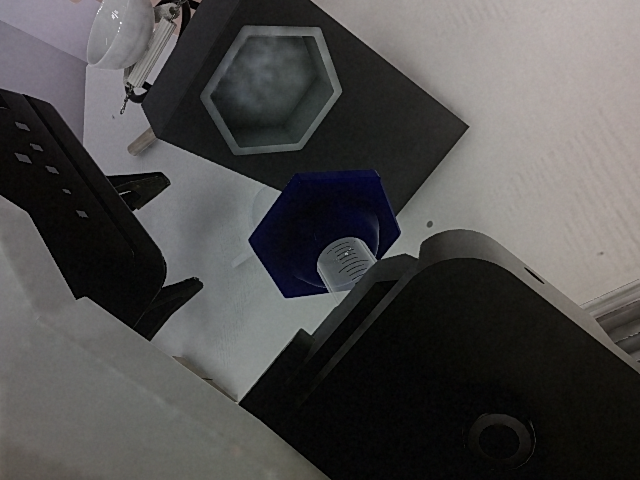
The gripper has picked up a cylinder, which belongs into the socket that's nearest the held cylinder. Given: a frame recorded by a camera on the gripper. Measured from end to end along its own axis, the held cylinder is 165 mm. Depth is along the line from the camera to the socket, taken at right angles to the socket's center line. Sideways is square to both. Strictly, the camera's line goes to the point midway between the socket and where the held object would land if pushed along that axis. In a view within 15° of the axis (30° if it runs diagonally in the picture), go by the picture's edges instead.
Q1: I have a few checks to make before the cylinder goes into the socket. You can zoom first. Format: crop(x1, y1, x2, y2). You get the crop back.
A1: crop(10, 0, 400, 390)
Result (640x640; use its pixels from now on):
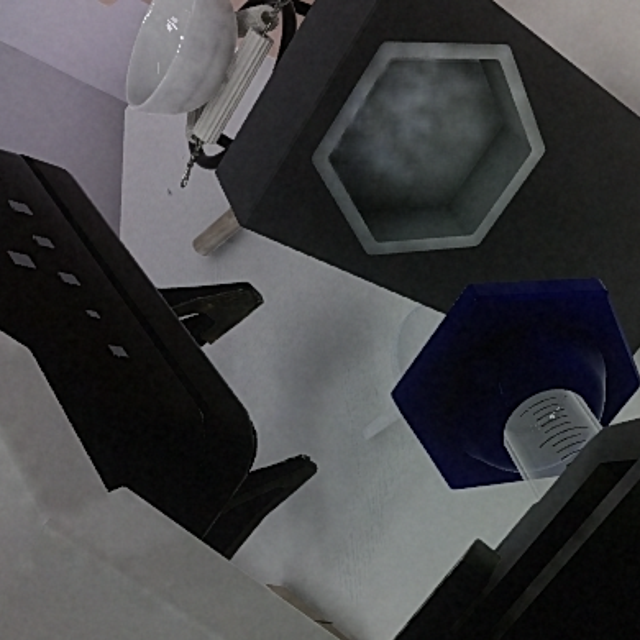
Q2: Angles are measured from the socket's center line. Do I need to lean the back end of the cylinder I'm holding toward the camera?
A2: No.
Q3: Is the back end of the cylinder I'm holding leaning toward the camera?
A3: Yes.
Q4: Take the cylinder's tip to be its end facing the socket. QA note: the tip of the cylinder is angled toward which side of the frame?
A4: Right
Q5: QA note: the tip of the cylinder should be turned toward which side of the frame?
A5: Left
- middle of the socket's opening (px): (435, 154)
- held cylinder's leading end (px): (518, 382)
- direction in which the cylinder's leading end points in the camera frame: [-0.34, -0.56, 0.76]
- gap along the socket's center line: 89.2 mm
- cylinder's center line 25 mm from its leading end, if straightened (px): (571, 454)
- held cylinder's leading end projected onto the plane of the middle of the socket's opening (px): (385, 200)
